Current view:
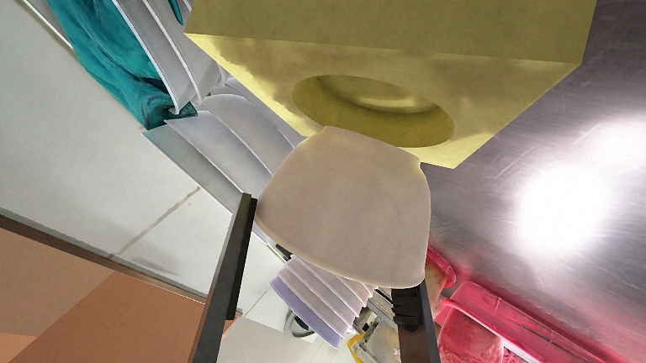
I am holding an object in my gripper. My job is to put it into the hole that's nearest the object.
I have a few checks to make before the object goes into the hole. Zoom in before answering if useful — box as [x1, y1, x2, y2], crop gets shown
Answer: [200, 0, 510, 310]
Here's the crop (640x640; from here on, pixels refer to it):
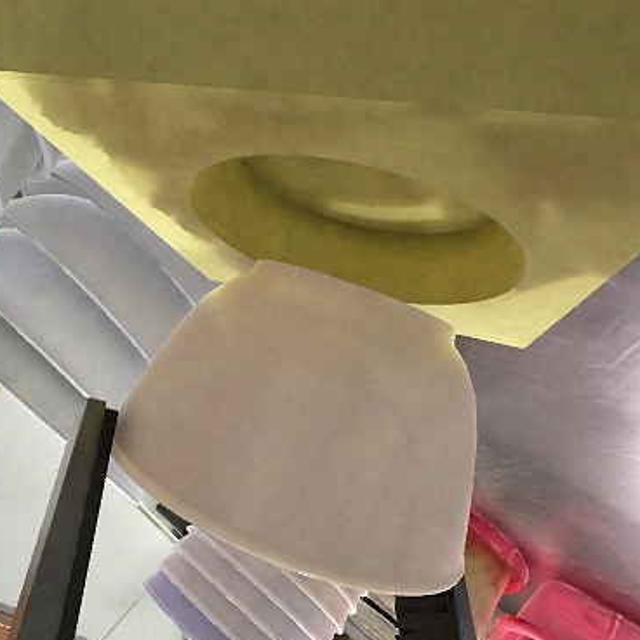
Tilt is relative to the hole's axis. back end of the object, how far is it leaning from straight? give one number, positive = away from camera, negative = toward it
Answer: +9.6°
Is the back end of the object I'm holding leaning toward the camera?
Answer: No.
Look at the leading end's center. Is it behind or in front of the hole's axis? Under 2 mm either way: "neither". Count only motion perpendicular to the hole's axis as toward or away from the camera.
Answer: neither
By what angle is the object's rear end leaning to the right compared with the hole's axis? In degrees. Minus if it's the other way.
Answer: -4.7
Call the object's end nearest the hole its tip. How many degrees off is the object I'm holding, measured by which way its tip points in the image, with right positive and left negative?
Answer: 4.7°
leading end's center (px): [353, 296]
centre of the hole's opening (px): [345, 248]
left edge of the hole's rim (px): [192, 210]
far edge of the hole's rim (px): [335, 290]
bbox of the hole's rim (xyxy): [189, 154, 526, 304]
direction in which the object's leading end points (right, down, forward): [0.34, -0.93, -0.12]
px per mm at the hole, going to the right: 4.1
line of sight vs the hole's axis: 70.2°
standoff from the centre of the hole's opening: 10.8 mm
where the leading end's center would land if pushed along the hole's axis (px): [365, 255]
